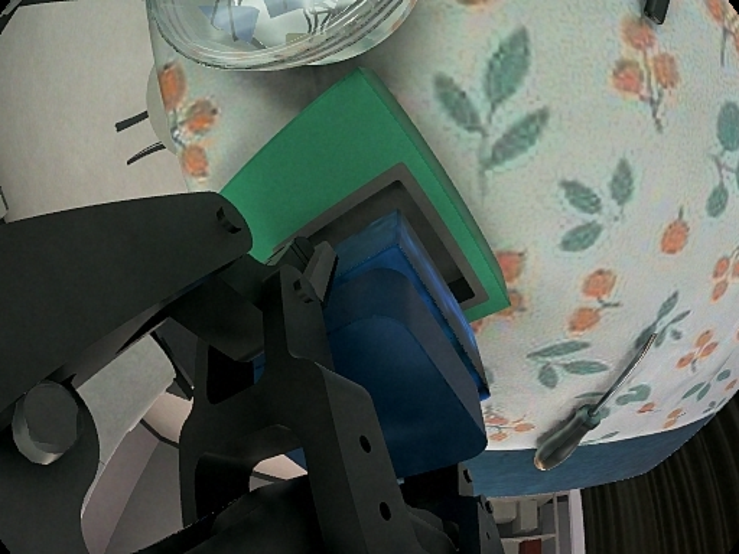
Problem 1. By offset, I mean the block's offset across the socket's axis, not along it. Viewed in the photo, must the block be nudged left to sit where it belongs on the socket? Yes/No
Yes

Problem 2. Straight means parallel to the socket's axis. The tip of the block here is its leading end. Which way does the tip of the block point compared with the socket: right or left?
Left

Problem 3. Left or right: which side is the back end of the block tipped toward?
Right

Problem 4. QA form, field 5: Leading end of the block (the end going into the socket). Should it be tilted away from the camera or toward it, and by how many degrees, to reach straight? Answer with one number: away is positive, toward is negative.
-11°

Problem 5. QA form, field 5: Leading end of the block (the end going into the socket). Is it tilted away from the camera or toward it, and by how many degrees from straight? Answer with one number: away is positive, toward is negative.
11°

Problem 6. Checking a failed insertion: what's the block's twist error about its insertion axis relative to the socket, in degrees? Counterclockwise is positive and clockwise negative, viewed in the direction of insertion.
-2°

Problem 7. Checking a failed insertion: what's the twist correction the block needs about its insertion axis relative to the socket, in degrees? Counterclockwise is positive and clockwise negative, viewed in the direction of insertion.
2°

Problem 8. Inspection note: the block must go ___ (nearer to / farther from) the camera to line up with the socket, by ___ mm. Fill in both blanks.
Nearer to, 5.8 mm

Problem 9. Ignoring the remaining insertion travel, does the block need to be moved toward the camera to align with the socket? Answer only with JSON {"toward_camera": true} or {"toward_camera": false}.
{"toward_camera": true}

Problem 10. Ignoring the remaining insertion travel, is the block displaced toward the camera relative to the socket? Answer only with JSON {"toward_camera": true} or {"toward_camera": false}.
{"toward_camera": false}
